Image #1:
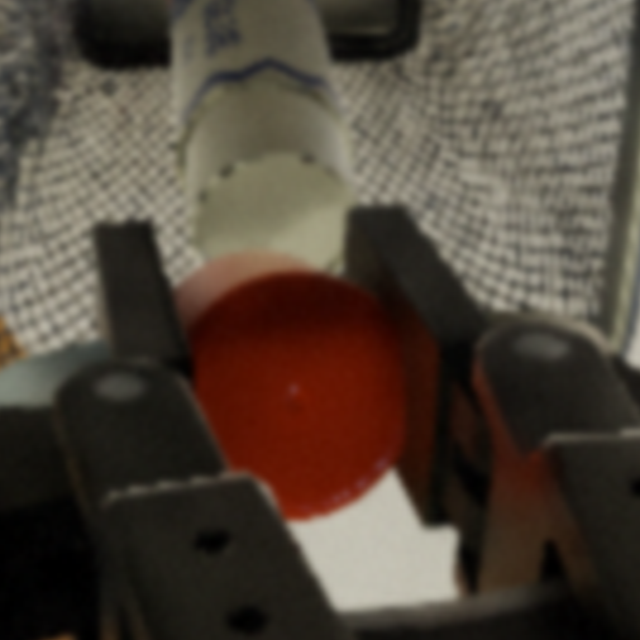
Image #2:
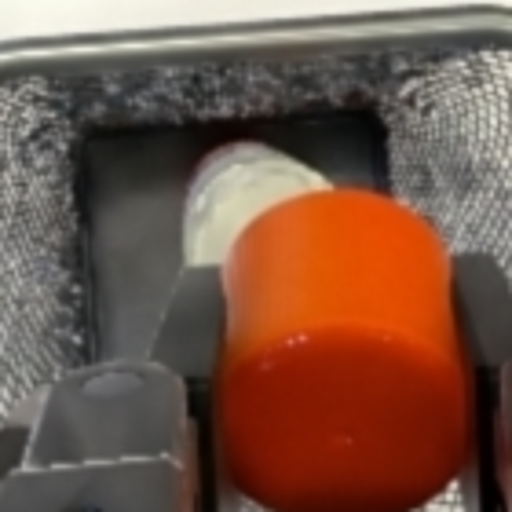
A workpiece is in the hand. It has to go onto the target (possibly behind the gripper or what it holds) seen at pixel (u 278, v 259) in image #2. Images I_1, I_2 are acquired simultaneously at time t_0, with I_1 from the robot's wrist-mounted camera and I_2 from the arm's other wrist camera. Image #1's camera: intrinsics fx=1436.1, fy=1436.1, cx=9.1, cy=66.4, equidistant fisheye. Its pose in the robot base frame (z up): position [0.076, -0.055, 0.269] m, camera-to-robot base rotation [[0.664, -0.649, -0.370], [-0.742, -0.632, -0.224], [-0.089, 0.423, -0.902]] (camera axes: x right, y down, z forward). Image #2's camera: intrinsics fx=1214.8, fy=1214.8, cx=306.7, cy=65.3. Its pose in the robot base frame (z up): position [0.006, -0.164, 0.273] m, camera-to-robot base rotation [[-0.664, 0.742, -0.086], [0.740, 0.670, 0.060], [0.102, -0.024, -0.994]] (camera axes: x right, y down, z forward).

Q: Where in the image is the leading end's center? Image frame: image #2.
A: [336, 286]

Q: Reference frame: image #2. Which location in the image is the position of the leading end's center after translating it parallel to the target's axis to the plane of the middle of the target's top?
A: [310, 253]

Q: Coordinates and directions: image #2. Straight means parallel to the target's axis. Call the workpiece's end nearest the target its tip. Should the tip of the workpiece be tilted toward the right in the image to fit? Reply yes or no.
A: no

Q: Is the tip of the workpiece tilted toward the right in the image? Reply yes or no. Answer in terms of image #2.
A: yes

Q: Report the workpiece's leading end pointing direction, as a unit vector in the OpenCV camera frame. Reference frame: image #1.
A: [-0.01, 0.04, 1.00]

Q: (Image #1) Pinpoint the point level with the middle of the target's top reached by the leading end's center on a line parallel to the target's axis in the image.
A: [242, 232]

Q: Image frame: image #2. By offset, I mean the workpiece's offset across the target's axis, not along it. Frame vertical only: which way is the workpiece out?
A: Toward the top

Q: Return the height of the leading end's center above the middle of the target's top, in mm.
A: 30 mm

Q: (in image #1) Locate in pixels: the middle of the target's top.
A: [275, 228]

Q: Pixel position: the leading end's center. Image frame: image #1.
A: [254, 362]

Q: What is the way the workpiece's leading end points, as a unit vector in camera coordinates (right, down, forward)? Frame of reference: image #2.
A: [0.00, -0.44, 0.90]

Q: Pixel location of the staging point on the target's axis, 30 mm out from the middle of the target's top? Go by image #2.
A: [298, 294]

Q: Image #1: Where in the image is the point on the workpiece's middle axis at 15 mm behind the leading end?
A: [279, 384]

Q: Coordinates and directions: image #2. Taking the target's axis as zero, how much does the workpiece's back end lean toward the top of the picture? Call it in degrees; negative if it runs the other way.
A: -28

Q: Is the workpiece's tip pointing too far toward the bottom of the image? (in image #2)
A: No

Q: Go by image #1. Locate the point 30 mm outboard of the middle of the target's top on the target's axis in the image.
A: [293, 360]

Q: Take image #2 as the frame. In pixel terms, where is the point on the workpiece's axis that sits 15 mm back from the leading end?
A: [340, 373]

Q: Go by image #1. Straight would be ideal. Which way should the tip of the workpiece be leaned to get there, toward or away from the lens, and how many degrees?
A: Toward the lens, 27°

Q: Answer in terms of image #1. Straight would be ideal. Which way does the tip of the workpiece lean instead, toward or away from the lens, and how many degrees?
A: Away from the lens, 27°
